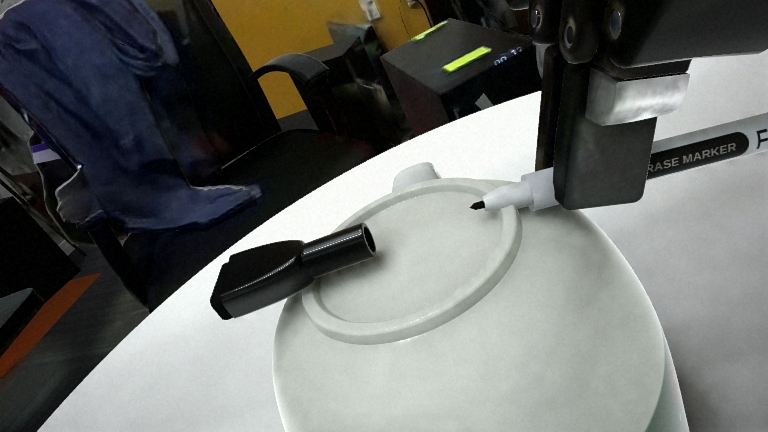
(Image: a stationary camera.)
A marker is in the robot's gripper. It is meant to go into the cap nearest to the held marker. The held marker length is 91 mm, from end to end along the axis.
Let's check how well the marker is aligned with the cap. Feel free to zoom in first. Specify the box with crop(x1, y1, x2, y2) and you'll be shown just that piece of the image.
crop(300, 40, 590, 330)
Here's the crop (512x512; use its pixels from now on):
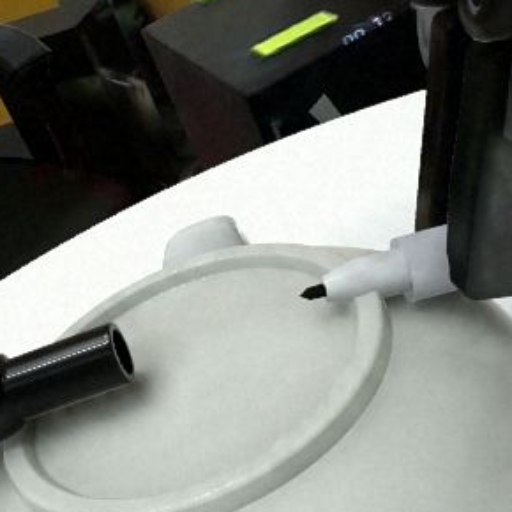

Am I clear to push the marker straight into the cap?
Not yet. Swing the marker's tail end 5° toward the top of the picture and 12° to the near side, pivoting on its leading end. Move the marker 1.1 mm toward the top of the picture and 3.2 mm to the near side. Then push it straight in.
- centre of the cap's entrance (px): (122, 352)
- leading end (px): (298, 296)
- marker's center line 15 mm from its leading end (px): (394, 271)
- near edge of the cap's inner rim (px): (116, 354)
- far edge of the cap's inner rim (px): (128, 350)
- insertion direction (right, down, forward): [-0.92, 0.34, 0.21]
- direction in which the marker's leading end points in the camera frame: [-0.97, 0.25, 0.00]
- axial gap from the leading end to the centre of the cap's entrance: 28.1 mm
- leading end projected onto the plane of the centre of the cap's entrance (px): (129, 356)
